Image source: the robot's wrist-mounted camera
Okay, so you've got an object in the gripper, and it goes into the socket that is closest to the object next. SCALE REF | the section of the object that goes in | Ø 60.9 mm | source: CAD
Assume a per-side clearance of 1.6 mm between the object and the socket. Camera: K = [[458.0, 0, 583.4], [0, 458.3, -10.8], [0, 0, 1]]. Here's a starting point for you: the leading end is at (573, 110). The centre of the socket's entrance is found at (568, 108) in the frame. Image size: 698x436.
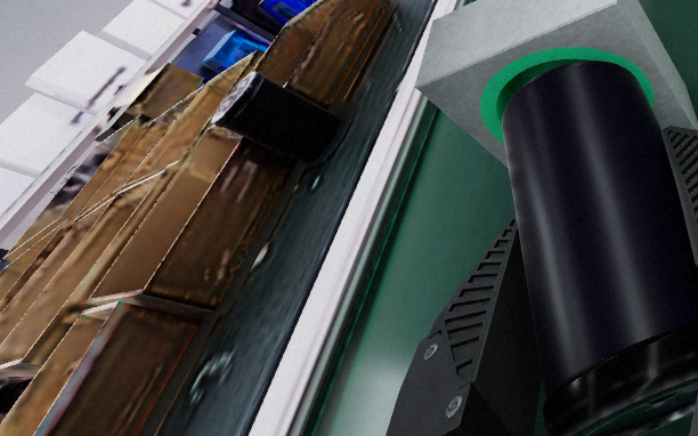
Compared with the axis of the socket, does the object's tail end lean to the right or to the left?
Right
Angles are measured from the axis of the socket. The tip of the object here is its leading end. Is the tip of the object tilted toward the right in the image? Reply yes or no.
no
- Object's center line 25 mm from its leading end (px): (589, 162)
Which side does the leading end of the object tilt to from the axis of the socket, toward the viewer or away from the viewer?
Toward
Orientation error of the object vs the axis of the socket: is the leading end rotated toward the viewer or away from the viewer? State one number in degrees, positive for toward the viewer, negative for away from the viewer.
1.6
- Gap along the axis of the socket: 0.75 cm
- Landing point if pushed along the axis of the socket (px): (572, 96)
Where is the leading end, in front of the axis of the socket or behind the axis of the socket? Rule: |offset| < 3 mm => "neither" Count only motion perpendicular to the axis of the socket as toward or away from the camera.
In front
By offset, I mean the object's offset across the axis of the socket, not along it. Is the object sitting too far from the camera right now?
No
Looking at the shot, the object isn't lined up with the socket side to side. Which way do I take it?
Left
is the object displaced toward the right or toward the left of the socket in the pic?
toward the right
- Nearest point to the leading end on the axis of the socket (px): (568, 122)
